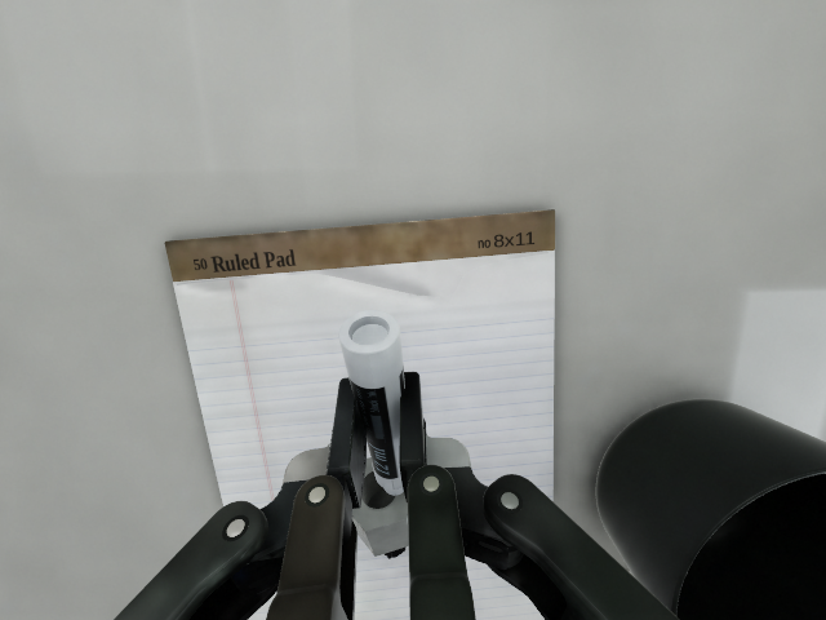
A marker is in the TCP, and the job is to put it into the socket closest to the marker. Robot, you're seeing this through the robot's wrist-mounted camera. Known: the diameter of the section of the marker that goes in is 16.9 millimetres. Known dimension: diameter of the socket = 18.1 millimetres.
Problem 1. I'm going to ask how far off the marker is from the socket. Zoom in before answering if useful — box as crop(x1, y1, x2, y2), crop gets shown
crop(330, 380, 470, 520)
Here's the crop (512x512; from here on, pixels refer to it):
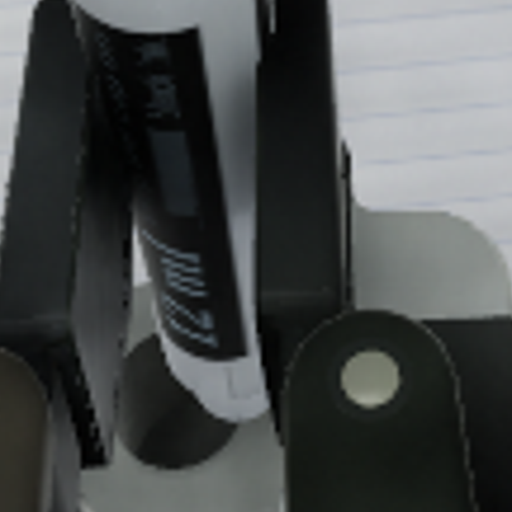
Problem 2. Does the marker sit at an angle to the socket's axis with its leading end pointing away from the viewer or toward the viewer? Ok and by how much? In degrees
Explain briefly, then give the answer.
Leading end at [238, 373]
50 mm back along its center line: [204, 176]
If it were straight, that would be at [205, 181]
The difference has a component of 5.1 px away from the viewer
At about 8.62 px/mm, that's 5.1 / 8.62 = 0.6 mm
Its back end leans asin(0.6 / 50) = 1° that way, so its leading end points toward the viewer
Answer: toward, 1°
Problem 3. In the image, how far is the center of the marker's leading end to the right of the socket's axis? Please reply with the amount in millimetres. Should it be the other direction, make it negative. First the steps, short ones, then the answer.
Leading end at [238, 373], socket at [177, 395]
Gap along the axis ≈ 3.5 mm
Pushed straight in, it lands at [240, 383]
Its miss has a component of 63.8 px to the right
Scale that way ≈ 7.7 px/mm
Offset = 63.8 / 7.7 = 8.3 mm
Answer: 8.3
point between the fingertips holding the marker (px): [190, 50]
